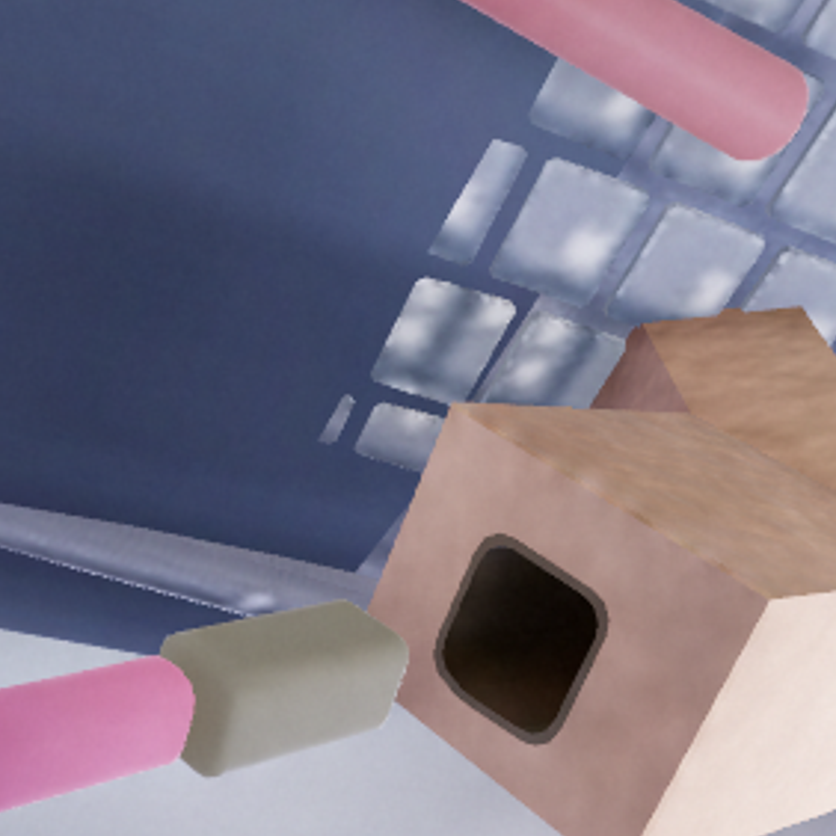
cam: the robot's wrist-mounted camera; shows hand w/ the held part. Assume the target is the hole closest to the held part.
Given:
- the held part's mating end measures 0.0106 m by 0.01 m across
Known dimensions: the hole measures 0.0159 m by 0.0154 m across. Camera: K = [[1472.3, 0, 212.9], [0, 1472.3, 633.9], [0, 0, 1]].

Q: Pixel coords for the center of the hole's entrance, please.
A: [515, 640]

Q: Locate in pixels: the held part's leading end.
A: [363, 662]

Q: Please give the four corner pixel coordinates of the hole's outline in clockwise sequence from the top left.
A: [491, 534], [608, 612], [540, 749], [432, 666]

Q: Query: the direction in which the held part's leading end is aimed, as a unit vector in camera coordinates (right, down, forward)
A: [0.72, -0.16, 0.68]

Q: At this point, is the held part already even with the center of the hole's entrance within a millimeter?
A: no

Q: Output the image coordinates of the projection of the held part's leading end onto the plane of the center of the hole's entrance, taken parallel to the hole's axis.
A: [489, 645]

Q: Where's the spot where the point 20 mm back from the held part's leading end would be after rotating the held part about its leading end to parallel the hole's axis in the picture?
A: [204, 684]

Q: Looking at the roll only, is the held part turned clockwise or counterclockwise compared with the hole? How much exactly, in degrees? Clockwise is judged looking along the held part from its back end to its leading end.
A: counterclockwise, 1°

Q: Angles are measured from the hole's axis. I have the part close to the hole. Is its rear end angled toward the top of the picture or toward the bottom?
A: Bottom

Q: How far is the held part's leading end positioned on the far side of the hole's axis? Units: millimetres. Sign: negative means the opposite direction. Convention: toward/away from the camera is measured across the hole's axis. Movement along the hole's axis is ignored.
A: 3

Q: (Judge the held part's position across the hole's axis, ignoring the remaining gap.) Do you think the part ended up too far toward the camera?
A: No

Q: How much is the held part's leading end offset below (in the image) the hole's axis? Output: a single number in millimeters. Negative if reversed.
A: 0

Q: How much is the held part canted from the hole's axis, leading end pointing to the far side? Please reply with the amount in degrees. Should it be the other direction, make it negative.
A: 0
